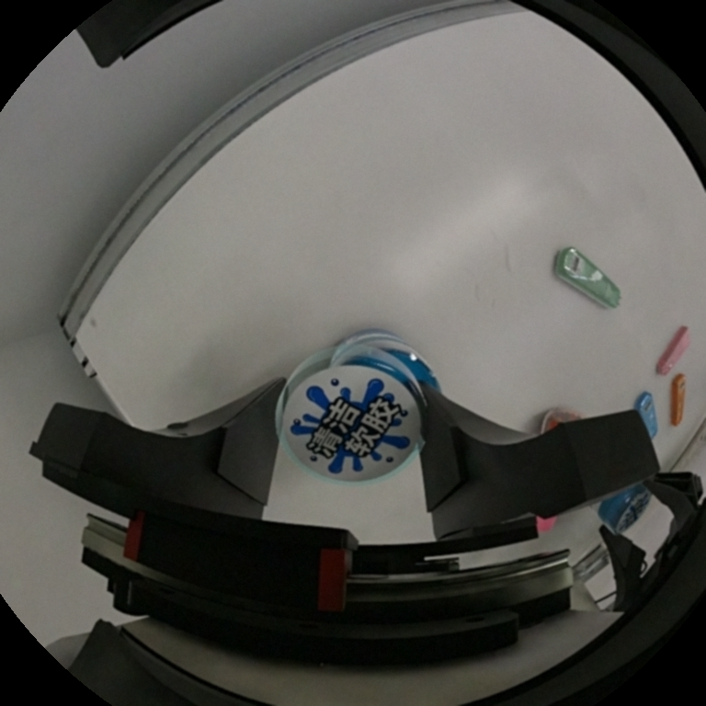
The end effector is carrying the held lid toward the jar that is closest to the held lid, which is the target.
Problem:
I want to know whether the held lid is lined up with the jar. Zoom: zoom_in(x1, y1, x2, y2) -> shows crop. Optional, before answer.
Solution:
zoom_in(180, 230, 520, 570)
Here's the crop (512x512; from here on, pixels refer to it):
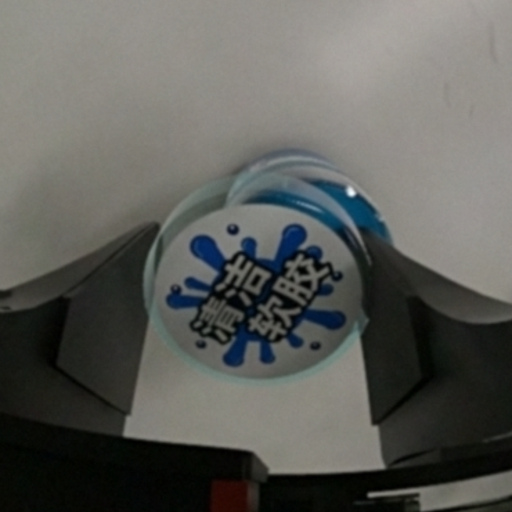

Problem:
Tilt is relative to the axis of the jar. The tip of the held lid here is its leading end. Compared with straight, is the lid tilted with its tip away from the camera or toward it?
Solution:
It's tilted with its tip toward the camera.

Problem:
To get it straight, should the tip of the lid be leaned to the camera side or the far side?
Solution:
Lean it 5° to the far side.

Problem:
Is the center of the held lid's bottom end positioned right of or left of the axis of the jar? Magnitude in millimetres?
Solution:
Left, 15 mm

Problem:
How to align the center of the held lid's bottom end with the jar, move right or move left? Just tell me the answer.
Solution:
Right

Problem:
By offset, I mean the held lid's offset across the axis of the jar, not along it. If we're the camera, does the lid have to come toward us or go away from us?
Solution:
away from us

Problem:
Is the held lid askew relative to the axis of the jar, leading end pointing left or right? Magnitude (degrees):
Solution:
Right, 2 degrees

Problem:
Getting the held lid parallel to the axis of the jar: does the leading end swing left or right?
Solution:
Left

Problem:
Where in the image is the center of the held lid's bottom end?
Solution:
(259, 275)

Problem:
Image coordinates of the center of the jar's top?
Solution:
(306, 271)

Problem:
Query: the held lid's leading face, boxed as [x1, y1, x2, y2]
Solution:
[155, 172, 364, 357]

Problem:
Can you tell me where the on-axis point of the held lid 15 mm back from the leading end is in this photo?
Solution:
(258, 301)

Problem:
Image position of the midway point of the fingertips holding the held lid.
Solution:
(261, 220)

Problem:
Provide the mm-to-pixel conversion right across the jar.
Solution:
3.0

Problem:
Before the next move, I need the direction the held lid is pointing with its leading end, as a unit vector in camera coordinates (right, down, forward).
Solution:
[0.02, -0.30, 0.95]

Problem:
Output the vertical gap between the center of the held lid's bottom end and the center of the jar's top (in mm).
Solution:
12 mm

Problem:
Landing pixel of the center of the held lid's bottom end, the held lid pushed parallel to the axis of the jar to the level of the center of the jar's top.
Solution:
(259, 260)
